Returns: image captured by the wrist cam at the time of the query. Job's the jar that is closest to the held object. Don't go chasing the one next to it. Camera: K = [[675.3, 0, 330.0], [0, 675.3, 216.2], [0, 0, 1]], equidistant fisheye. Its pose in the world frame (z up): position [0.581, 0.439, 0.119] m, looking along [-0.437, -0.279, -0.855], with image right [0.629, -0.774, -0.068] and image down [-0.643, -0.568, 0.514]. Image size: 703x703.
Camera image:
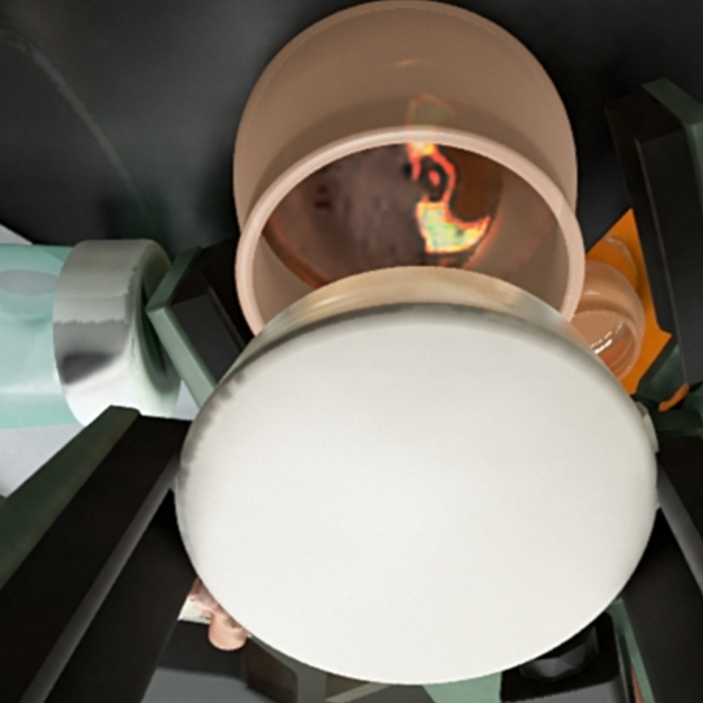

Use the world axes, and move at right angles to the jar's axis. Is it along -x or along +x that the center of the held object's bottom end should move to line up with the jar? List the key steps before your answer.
Move right ≈ 0.2 mm, along [0.71, -0.70, 0.00]
Move farther from the camera ≈ -17.4 mm, along [-0.70, -0.71, 0.00]
x: 0.2 × 0.71 + -17.4 × -0.7 = 12.3 mm
=> +x
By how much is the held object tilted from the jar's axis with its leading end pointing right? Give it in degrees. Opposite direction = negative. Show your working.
Leading end at (416, 458)
10 mm back along its center line: (416, 501)
If it were straight, that would be at (418, 517)
The difference has a component of 1.2 px left
At about 7.89 px/mm, that's 1.2 / 7.89 = 0.2 mm
Its tail end leans asin(0.2 / 10) = 1° that way, so its leading end points right
=> +1
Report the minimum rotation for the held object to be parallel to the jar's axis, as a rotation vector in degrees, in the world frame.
[13, -12, 0]
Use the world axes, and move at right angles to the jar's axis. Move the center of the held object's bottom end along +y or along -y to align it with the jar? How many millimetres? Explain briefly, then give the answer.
Move right ≈ 0.2 mm, along [0.71, -0.70, 0.00]
Move farther from the camera ≈ -17.4 mm, along [-0.70, -0.71, 0.00]
y: 0.2 × -0.7 + -17.4 × -0.71 = 12.2 mm
=> +y, 12.2 mm
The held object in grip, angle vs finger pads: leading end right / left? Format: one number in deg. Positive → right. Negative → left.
0
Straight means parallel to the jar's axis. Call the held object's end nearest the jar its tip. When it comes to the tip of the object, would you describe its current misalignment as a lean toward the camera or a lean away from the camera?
Away
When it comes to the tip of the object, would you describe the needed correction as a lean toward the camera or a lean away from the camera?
Toward
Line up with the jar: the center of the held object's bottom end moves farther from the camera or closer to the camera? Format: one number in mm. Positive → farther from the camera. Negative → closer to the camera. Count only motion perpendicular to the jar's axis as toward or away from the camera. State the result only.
-17.4
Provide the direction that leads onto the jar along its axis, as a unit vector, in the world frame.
[0.00, 0.00, -1.00]
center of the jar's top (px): (411, 291)
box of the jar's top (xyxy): [234, 128, 584, 410]
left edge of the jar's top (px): (236, 299)
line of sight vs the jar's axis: 37 degrees
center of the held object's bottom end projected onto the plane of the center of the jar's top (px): (414, 380)
